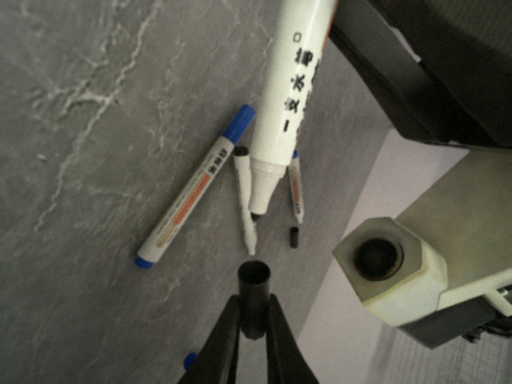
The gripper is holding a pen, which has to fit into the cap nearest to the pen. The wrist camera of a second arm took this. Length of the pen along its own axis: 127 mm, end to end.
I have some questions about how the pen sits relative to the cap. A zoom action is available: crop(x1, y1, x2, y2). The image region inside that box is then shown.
crop(100, 100, 310, 310)
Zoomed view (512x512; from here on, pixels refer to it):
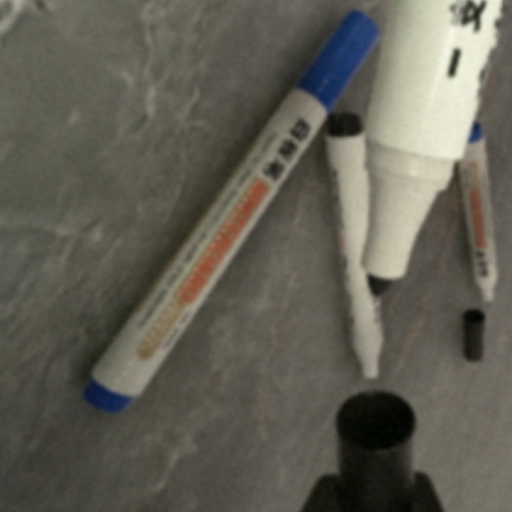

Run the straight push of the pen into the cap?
Not yet. Swing the pen's tail end 13° to the left, pivoting on its leading end. Then guide it straight in.
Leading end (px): (375, 296)
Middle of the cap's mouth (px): (375, 418)
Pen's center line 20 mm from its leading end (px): (406, 171)
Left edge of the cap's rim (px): (340, 418)
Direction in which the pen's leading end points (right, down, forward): [-0.22, 0.91, 0.34]
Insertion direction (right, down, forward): [0.00, 0.94, 0.35]
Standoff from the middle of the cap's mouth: 24 mm
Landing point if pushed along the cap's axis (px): (375, 418)
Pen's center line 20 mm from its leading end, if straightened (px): (375, 168)
